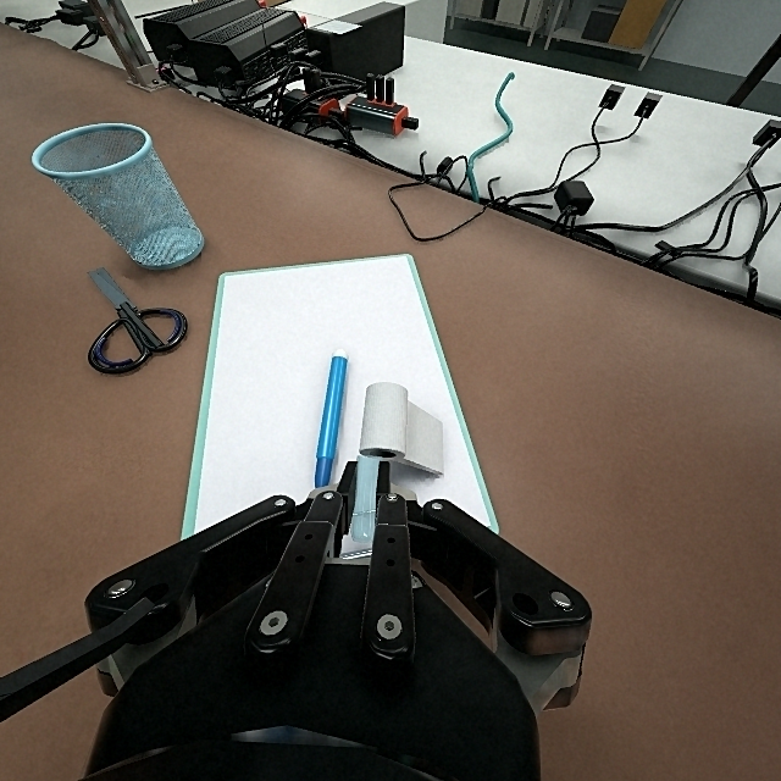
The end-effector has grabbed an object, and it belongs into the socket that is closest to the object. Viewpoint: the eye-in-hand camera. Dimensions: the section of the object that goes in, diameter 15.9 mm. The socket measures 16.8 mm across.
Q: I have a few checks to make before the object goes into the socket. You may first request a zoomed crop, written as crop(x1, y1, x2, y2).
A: crop(270, 390, 430, 550)
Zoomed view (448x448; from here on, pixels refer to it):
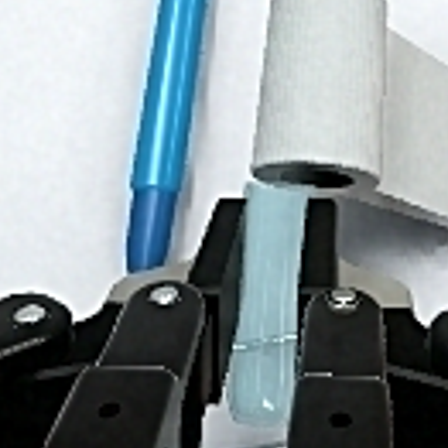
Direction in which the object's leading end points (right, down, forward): [0.05, -0.95, 0.32]
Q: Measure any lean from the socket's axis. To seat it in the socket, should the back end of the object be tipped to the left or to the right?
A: left
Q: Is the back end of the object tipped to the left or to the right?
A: right
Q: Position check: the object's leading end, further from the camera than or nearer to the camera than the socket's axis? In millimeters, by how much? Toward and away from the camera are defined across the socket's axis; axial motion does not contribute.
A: Can't tell exactly from this view: probably between 5.0 mm nearer and 8.0 mm further. I'd look again from closer, or from another side.
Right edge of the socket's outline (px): (354, 182)
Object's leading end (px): (281, 185)
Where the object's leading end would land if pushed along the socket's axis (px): (282, 176)
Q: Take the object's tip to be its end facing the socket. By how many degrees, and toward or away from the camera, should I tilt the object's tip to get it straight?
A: 8 degrees, away from the camera.
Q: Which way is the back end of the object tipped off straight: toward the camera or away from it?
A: The back end is tipped away from the camera.
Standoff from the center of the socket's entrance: 2.0 mm
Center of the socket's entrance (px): (315, 179)
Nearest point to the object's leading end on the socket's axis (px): (315, 188)
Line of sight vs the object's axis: 85°
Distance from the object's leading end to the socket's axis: 7.3 mm
